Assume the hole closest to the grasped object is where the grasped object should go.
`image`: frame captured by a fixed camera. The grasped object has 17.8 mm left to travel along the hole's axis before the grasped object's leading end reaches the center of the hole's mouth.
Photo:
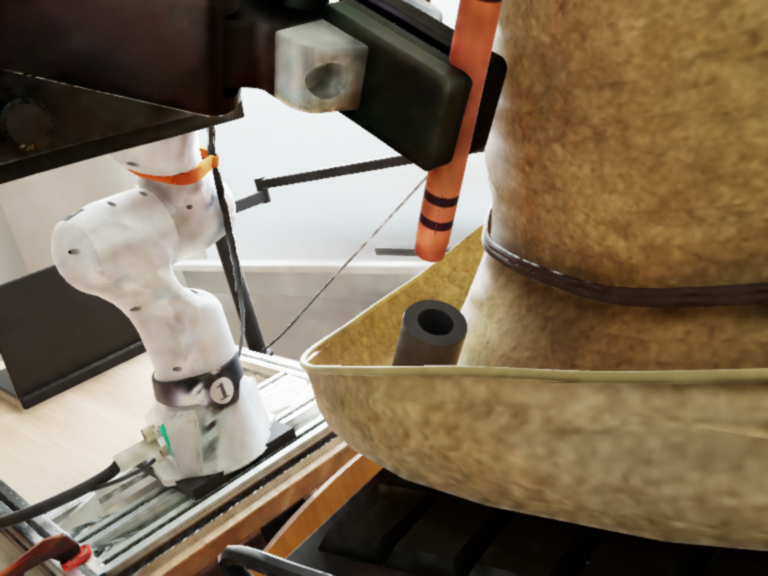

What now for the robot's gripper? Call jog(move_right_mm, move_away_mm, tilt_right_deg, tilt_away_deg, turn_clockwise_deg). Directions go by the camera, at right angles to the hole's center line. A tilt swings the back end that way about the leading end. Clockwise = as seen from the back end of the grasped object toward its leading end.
jog(5.6, -3.4, 2, -1, 0)
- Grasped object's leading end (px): (429, 253)
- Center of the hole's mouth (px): (435, 321)
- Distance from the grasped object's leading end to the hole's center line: 6.5 mm
